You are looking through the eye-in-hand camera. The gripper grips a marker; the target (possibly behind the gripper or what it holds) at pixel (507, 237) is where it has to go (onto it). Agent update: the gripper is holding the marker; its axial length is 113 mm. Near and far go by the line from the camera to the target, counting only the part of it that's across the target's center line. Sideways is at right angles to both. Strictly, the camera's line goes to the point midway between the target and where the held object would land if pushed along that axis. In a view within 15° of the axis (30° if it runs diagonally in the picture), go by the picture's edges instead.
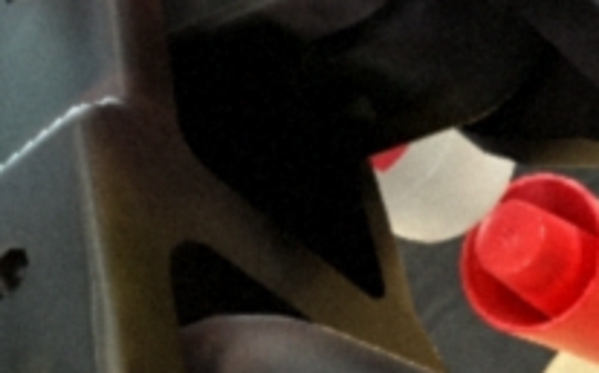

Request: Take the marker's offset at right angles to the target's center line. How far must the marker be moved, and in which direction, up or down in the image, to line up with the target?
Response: 3.0 mm down

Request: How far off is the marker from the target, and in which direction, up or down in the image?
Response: 3.0 mm up

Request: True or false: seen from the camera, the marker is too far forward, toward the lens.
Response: False
